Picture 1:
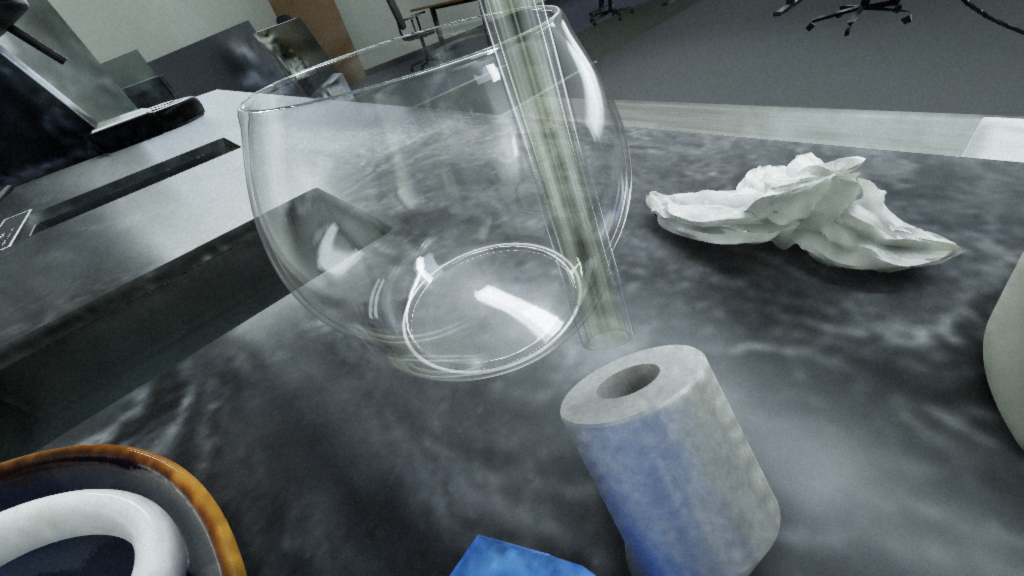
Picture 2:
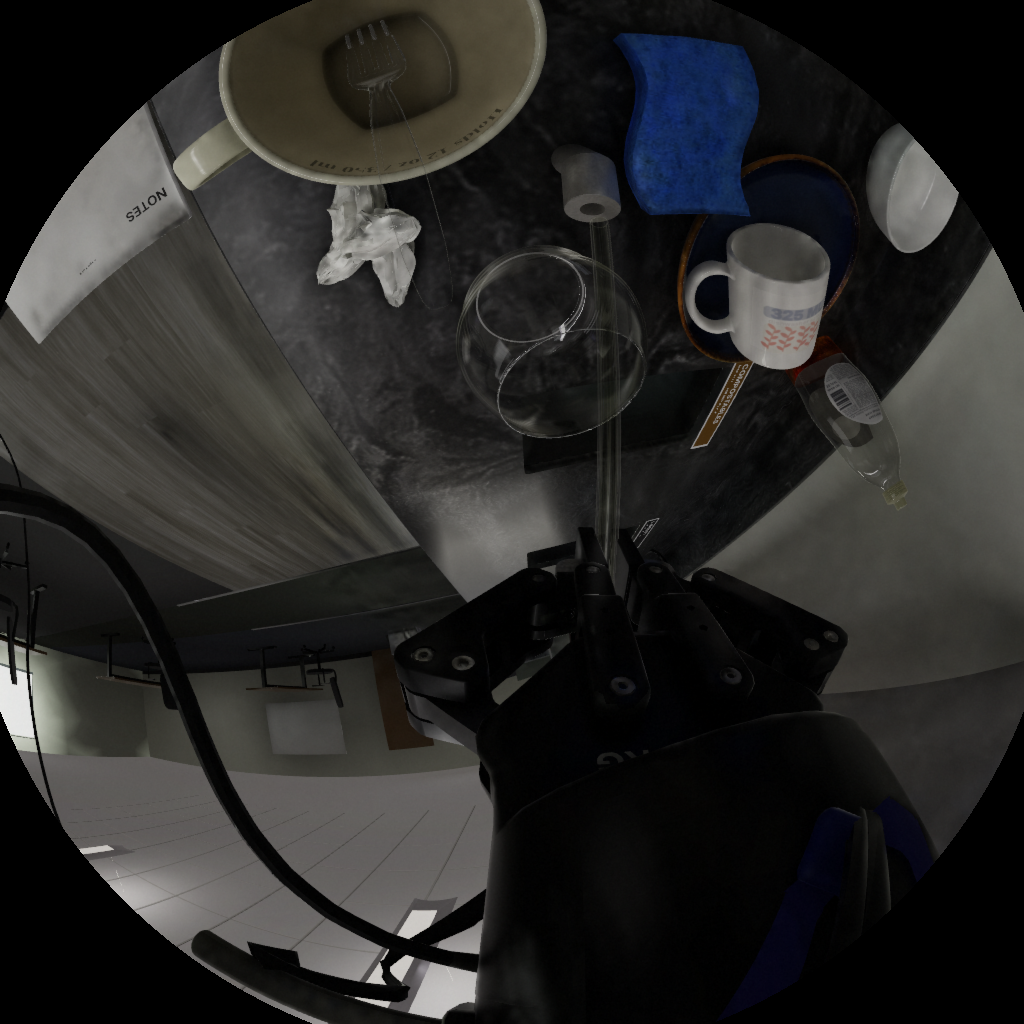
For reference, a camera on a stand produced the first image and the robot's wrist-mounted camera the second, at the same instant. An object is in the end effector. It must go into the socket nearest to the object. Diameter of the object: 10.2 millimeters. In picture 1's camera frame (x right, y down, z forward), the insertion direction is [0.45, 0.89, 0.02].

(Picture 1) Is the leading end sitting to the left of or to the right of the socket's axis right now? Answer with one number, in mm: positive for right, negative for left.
0.2
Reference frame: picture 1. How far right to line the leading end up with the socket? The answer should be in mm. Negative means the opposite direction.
-0.2
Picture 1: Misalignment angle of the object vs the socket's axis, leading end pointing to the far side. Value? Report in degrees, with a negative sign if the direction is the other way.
7
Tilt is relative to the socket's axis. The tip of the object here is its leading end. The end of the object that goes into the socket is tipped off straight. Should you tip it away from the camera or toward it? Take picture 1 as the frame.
toward
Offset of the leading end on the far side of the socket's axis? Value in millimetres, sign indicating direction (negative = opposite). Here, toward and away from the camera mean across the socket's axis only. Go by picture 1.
-3.6
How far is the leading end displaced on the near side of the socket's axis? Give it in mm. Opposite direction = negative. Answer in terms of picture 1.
3.6
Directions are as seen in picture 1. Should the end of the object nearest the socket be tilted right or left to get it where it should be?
right
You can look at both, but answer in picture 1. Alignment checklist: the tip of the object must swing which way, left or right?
right
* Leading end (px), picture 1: [608, 339]
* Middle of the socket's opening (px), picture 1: [627, 380]
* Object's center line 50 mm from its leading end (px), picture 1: [530, 71]
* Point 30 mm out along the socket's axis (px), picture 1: [561, 248]
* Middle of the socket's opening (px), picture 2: [592, 209]
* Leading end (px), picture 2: [599, 222]
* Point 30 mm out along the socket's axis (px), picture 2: [596, 255]
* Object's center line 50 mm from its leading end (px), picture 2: [605, 296]
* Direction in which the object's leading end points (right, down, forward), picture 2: [0.03, -1.00, -0.02]
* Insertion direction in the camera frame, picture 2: [-0.01, -0.97, -0.22]
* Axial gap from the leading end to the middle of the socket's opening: 10.1 mm
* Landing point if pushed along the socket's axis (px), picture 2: [597, 207]
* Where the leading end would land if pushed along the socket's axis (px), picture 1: [631, 386]
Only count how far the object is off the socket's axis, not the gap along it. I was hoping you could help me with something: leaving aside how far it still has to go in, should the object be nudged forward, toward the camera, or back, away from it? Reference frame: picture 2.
back
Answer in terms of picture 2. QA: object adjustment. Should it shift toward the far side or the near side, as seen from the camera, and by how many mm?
Far side, 2.3 mm
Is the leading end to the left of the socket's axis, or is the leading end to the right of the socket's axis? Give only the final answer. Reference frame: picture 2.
Right
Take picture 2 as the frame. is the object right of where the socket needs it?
yes
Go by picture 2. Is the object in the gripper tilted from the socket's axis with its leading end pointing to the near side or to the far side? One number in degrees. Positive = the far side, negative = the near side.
12
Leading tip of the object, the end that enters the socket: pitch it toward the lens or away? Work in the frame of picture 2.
Toward the lens
